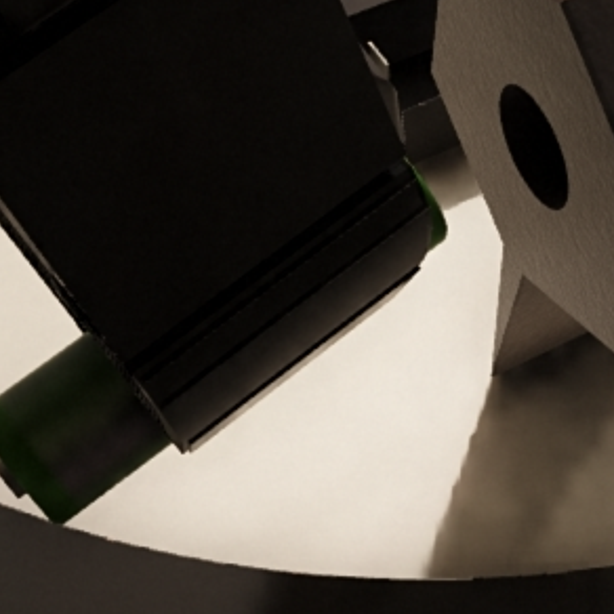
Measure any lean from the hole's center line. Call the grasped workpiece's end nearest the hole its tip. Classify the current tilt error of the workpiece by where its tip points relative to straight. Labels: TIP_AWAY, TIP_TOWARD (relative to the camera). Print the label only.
TIP_TOWARD
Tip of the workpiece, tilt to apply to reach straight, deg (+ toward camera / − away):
-6°
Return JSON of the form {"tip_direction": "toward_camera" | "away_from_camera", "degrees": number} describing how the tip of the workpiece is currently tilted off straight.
{"tip_direction": "toward_camera", "degrees": 6}
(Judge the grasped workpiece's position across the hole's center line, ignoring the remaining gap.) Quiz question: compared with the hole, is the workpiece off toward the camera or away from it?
Toward it
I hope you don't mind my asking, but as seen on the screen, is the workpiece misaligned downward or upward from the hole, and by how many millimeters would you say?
Upward, 1.7 mm
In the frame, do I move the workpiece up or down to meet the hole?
down
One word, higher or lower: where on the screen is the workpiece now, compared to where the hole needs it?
higher
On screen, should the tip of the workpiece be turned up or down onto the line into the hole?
down
